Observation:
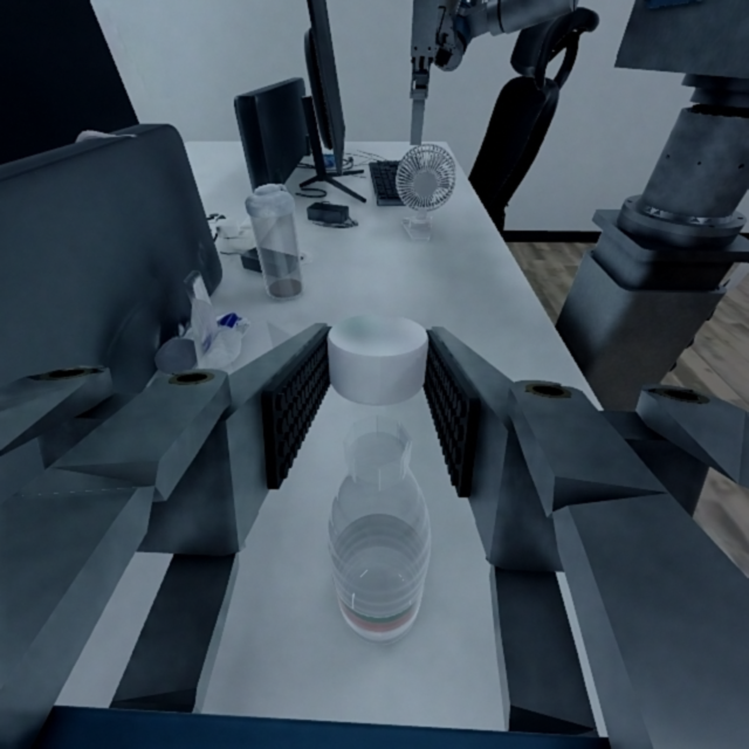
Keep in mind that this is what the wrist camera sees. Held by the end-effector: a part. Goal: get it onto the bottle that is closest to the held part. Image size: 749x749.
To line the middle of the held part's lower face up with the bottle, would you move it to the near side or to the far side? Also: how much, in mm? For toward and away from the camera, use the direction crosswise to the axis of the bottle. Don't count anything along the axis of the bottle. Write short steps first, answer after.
Lower end at (377, 380), bottle at (377, 440)
Gap along the axis ≈ 30.5 mm
Pushed straight on, it lands at (376, 434)
Its miss has a component of 5.8 px to the far side
Scale that way ≈ 1.96 px/mm
Offset = 5.8 / 1.96 = 3.0 mm
=> 3.0 mm to the near side

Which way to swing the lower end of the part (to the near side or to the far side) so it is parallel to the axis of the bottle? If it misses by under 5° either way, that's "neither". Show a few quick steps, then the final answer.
Lower end at (377, 380)
10 mm back along its center line: (377, 355)
If it were straight, that would be at (377, 358)
The difference has a component of 3.6 px to the far side
At about 1.88 px/mm, that's 3.6 / 1.88 = 1.9 mm
Its upper end leans asin(1.9 / 10) = 11° that way, so its lower end points to the near side
=> far side

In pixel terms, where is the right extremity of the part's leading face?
(423, 381)

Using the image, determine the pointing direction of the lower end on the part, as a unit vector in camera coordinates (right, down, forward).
[-0.02, 0.86, 0.52]

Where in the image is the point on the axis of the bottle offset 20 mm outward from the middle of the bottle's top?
(377, 406)

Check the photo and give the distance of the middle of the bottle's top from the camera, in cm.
14.9 cm

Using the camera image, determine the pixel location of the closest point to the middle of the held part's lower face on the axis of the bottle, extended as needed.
(377, 386)
